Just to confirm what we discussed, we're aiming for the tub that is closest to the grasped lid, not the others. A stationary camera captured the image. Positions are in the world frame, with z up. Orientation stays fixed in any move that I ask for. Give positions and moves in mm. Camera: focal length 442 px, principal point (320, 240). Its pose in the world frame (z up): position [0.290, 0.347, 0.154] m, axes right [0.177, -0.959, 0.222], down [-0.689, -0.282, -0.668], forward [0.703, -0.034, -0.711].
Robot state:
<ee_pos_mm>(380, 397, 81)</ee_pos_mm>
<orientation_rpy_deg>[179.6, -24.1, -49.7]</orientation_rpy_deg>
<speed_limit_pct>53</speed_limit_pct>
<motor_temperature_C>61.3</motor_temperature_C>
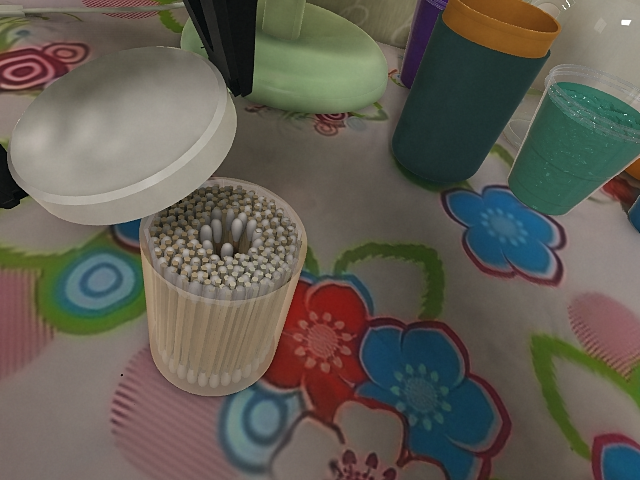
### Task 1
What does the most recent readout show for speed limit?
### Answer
53%

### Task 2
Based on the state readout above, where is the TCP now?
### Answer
(380, 397, 81)

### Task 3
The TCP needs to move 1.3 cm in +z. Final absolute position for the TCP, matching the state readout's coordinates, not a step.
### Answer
(380, 397, 94)
